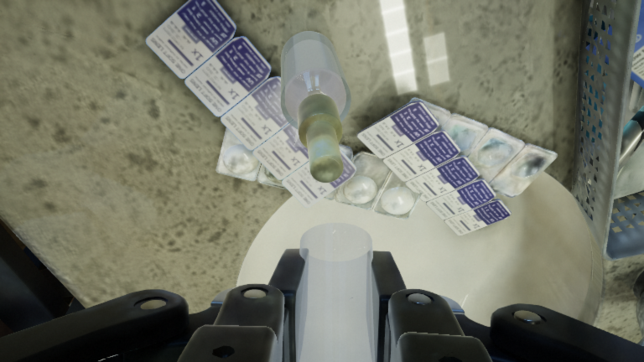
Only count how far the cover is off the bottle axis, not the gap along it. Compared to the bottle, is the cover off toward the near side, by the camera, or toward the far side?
Toward the far side, 5 mm.

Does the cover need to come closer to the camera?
Yes.

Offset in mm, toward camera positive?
-5 mm

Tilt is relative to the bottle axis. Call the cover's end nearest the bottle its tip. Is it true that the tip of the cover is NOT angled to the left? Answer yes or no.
yes

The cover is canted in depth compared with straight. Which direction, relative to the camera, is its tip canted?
Toward the camera
